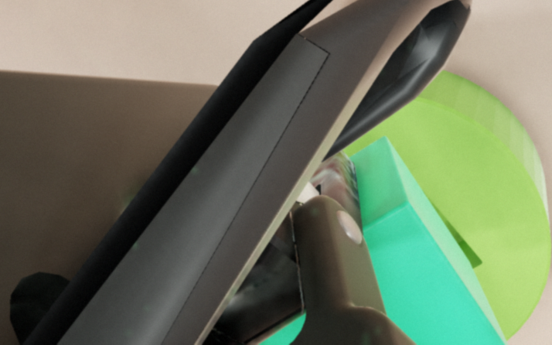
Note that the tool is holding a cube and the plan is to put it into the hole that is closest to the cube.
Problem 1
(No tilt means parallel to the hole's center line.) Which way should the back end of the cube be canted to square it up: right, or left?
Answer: It should be canted left.
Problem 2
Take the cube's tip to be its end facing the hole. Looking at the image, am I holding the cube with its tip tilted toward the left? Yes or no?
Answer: Yes
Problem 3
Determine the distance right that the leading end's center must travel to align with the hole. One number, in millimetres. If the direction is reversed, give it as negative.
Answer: +5.6
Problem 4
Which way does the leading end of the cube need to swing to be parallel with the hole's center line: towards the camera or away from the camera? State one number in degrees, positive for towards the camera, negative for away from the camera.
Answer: +7.4
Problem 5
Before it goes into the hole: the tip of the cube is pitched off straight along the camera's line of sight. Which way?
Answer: Away from the lens
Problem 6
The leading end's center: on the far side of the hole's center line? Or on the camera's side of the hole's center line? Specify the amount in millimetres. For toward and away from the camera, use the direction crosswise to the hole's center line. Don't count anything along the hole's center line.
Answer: 14.2 mm to the camera's side
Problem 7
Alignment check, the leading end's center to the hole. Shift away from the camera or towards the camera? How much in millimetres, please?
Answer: 14.2 mm away
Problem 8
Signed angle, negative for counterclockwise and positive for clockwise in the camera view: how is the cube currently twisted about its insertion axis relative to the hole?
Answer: 8.3°
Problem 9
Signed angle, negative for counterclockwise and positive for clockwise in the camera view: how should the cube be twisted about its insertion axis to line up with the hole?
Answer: -8.3°
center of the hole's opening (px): (383, 244)
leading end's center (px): (358, 241)
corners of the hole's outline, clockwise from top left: (291, 227), (392, 154), (483, 262), (375, 324)
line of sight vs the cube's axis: 26.8 degrees
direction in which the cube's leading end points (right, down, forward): [0.04, -0.33, 0.94]
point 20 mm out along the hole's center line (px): (367, 283)
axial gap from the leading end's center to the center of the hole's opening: 27.5 mm
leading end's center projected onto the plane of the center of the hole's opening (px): (382, 191)
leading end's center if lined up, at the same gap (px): (360, 301)
